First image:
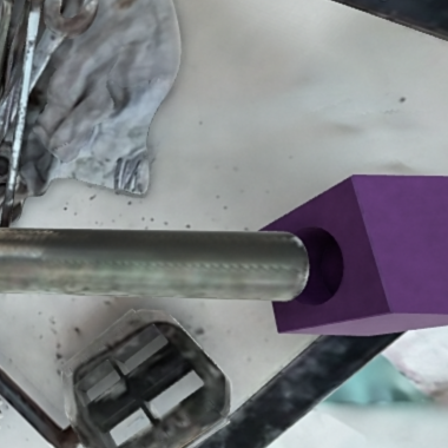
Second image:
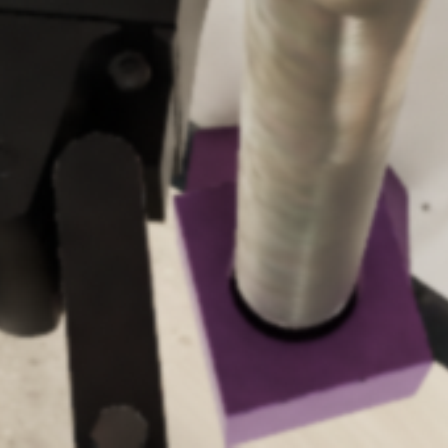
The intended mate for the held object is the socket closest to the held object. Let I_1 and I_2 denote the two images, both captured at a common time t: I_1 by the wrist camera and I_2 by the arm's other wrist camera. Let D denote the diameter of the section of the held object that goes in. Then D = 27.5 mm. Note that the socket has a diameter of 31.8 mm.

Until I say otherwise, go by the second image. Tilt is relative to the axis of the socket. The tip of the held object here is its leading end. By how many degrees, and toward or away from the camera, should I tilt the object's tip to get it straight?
2 degrees, away from the camera.
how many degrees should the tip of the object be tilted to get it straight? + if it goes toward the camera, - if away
-2°
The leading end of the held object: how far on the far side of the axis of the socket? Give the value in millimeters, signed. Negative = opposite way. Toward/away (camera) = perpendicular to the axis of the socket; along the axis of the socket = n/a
-2
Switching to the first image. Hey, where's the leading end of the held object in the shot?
[284, 266]
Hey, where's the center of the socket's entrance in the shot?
[309, 265]
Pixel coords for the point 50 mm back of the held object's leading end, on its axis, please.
[155, 263]
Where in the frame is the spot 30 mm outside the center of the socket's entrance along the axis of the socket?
[233, 264]
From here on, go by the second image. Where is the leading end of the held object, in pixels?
[296, 269]
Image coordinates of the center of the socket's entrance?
[296, 274]
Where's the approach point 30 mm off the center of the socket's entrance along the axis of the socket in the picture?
[302, 236]
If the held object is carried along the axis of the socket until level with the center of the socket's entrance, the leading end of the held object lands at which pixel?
[294, 282]
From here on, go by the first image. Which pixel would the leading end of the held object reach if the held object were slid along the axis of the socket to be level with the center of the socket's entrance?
[312, 266]
